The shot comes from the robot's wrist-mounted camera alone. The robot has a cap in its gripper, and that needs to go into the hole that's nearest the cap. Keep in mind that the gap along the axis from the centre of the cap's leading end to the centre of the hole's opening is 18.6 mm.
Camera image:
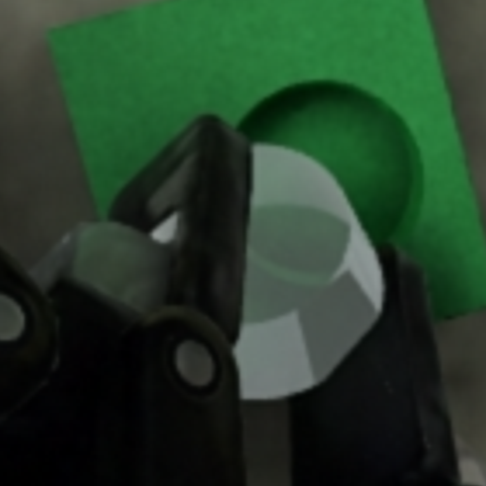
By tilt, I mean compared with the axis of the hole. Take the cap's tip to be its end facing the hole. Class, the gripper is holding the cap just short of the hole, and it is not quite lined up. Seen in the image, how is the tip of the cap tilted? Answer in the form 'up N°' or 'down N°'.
up 21°
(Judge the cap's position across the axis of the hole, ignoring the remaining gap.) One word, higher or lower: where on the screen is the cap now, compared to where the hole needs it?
lower
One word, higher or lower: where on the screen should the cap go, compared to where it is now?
higher
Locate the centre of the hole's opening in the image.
(322, 184)
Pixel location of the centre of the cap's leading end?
(250, 238)
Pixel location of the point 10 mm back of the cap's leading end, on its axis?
(261, 275)
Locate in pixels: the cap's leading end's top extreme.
(255, 143)
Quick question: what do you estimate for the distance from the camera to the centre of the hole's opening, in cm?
15.5 cm
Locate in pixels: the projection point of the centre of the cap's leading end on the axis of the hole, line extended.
(335, 198)
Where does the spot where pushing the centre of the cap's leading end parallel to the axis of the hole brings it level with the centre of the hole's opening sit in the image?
(247, 219)
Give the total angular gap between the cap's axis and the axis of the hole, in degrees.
22
